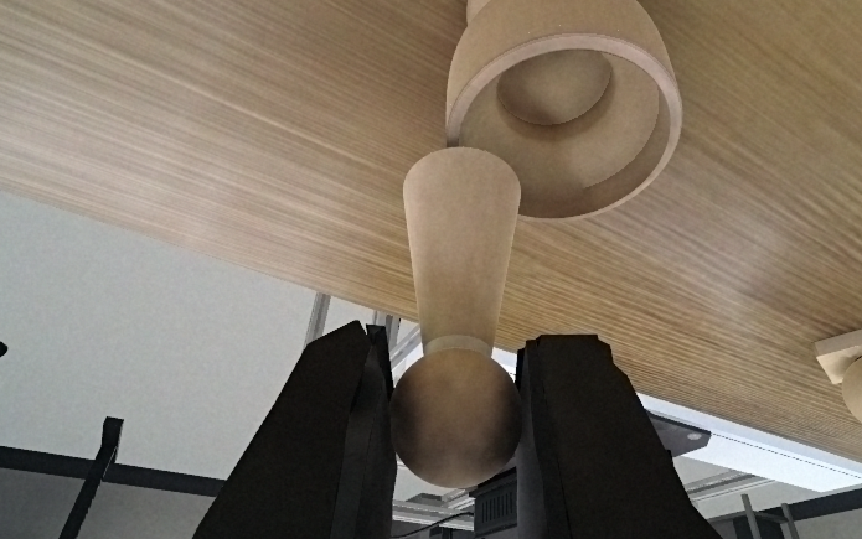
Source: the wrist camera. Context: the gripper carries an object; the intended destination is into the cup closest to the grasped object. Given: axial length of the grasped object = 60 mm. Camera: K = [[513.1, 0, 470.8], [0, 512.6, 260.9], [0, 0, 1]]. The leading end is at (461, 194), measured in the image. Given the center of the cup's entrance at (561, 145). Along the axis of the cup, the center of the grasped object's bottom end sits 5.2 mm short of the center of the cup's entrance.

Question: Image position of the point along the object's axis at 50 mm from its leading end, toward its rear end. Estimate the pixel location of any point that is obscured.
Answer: (455, 418)

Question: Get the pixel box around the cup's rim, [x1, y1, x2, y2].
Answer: [458, 48, 669, 216]

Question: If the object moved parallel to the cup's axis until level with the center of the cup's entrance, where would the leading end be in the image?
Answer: (462, 177)

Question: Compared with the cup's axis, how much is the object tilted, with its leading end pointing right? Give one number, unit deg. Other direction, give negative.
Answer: -1

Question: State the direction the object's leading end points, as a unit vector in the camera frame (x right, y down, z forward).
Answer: [0.01, -0.76, 0.65]

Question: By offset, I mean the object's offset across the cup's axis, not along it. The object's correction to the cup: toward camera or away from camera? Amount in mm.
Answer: Toward camera, 7 mm.

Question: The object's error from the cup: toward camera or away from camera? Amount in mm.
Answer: Away from camera, 7 mm.

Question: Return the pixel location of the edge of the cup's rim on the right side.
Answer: (668, 138)

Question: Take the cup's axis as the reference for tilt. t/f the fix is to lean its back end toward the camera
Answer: false

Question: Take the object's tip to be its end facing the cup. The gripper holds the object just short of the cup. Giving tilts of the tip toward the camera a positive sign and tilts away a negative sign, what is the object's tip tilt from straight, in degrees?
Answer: -2°

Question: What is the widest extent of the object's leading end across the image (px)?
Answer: 118 px

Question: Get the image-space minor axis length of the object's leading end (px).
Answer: 88 px

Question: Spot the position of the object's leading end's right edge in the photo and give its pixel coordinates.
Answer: (520, 189)
